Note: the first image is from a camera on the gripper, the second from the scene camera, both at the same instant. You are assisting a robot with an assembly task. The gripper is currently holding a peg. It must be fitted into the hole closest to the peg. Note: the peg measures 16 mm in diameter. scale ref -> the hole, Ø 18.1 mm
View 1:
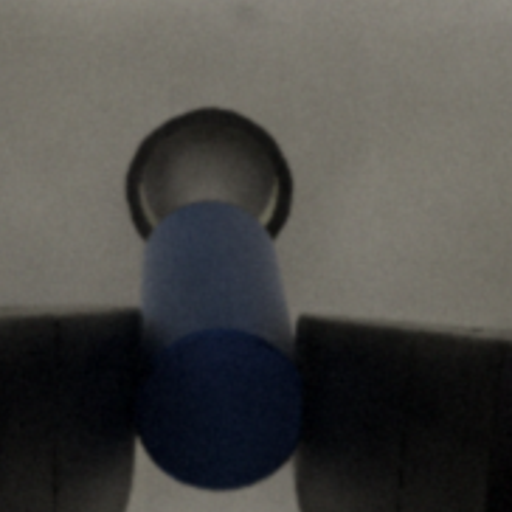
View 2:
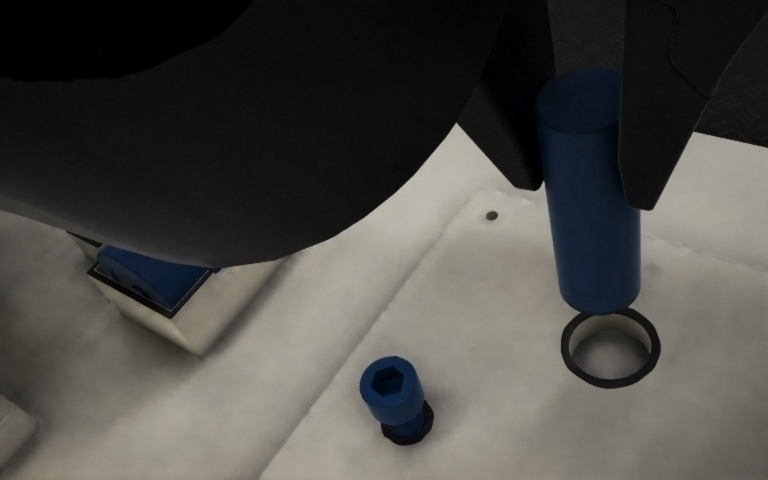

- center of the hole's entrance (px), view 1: [208, 190]
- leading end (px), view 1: [209, 264]
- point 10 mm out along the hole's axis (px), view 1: [209, 209]
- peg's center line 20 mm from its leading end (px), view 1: [213, 317]
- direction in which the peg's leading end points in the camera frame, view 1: [-0.02, -0.27, 0.96]
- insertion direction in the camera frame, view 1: [-0.01, -0.28, 0.96]
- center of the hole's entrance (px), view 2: [609, 344]
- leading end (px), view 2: [599, 284]
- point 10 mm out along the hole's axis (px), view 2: [607, 319]
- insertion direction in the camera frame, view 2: [0.26, 0.64, 0.72]
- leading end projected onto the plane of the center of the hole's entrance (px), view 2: [605, 353]
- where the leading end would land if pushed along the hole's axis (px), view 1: [207, 209]
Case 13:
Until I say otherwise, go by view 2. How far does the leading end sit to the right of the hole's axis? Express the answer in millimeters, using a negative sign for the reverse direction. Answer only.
-1
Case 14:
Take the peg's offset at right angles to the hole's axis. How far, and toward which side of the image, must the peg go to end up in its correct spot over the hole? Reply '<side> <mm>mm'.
right 1mm
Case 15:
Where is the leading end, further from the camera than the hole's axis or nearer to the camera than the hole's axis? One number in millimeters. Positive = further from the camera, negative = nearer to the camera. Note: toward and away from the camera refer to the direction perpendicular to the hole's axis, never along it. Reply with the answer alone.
-2
